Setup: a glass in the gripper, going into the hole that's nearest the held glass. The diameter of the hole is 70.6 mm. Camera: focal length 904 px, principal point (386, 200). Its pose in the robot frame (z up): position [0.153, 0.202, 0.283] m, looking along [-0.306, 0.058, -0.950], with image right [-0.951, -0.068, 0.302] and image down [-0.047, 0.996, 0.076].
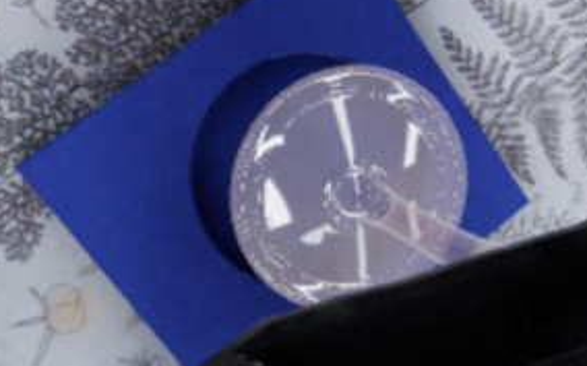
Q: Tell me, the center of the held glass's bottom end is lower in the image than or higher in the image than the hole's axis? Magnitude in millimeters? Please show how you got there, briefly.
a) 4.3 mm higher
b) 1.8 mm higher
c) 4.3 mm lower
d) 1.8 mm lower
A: Leading end at (352, 190), hole at (313, 173)
Gap along the axis ≈ 14.7 mm
Pushed straight in, it lands at (339, 187)
Its miss has a component of 14.6 px toward the bottom of the picture
Scale that way ≈ 3.41 px/mm
Offset = 14.6 / 3.41 = 4.3 mm
Final answer: c
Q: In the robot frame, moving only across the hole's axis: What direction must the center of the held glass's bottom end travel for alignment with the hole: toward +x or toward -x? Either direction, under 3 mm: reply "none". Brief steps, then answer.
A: Move to the right ≈ -7.6 mm, along [-1.00, -0.07, 0.00]
Move toward the bottom of the picture ≈ -4.3 mm, along [-0.07, 1.00, 0.00]
x: -7.6 × -1.0 + -4.3 × -0.07 = 7.9 mm
Final answer: +x
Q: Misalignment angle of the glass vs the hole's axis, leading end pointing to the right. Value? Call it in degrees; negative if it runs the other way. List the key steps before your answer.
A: Leading end at (352, 190)
50 mm back along its center line: (429, 235)
If it were straight, that would be at (411, 204)
The difference has a component of 19.7 px to the right
At about 4.13 px/mm, that's 19.7 / 4.13 = 4.8 mm
Its back end leans asin(4.8 / 50) = 6° that way, so its leading end points to the left
Final answer: -6
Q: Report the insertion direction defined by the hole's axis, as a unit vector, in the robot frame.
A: [0.00, 0.00, -1.00]
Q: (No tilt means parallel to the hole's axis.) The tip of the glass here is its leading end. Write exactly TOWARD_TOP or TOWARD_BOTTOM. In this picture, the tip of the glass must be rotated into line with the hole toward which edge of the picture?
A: TOWARD_BOTTOM
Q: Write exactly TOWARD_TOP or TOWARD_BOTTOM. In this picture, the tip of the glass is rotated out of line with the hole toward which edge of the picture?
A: TOWARD_TOP
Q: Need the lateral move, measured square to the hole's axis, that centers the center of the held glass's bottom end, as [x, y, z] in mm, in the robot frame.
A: [7.9, -3.7, 0.0]
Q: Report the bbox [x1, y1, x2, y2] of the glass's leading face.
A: [229, 64, 462, 309]
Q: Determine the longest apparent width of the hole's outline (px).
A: 242 px
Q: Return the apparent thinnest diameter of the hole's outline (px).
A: 235 px
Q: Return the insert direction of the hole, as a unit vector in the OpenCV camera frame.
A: [-0.30, -0.08, 0.95]
